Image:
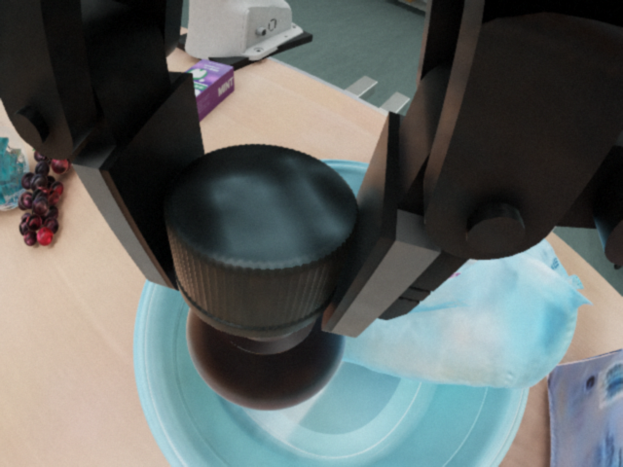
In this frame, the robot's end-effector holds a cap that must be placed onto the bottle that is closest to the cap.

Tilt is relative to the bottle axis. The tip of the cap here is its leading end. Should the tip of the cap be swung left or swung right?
It should be swung right.
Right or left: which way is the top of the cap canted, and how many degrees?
Right, 3.5 degrees
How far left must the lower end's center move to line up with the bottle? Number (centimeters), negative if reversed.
-0.17
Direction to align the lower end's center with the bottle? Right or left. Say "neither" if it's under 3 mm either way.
neither
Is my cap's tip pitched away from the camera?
No.
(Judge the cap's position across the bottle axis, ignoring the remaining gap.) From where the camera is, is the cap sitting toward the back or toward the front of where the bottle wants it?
front
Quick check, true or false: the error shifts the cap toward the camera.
True
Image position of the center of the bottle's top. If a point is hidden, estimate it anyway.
[265, 300]
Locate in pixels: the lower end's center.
[257, 264]
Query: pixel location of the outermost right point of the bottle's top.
[319, 299]
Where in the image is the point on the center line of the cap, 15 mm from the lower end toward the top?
[262, 203]
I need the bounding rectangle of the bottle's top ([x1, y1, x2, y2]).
[211, 253, 318, 353]
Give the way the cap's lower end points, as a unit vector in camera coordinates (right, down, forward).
[-0.17, 0.70, 0.70]
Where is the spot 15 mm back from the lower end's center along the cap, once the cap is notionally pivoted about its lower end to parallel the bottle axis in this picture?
[256, 220]
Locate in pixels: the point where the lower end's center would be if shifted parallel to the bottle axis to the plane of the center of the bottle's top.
[260, 317]
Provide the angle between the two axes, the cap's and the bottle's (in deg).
13.8°
